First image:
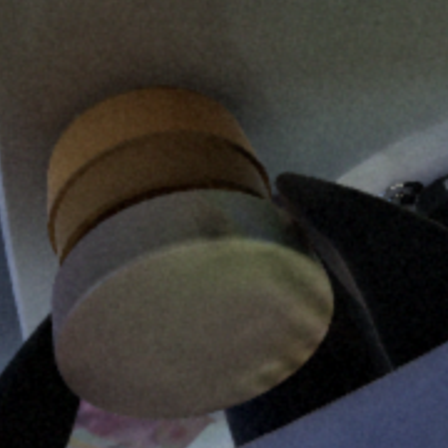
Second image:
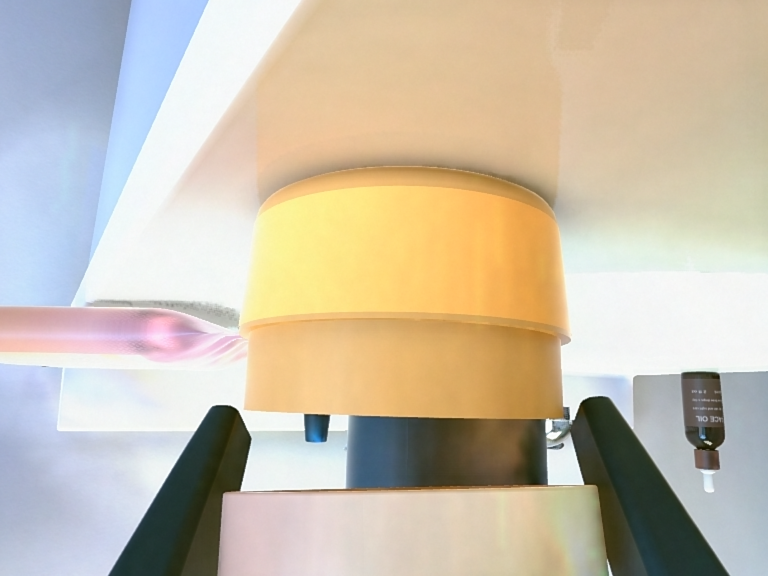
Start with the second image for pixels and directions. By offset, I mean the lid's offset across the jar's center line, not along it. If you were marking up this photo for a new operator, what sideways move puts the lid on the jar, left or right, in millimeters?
Left, 1.6 mm
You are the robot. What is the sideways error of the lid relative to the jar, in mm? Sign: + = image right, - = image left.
+1.6 mm
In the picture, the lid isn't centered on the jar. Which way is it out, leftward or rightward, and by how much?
Rightward, 1.6 mm
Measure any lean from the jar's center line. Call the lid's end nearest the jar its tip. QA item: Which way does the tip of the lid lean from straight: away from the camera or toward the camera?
The tip leans 8° away from the camera.
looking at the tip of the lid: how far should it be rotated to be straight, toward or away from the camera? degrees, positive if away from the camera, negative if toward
-8°
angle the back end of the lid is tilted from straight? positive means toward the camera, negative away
+8°
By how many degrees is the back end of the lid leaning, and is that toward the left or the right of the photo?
3°, toward the right.
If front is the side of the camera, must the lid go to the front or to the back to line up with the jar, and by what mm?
To the back, 2.4 mm.
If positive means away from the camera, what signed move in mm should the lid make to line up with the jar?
+2.4 mm
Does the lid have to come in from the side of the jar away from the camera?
No
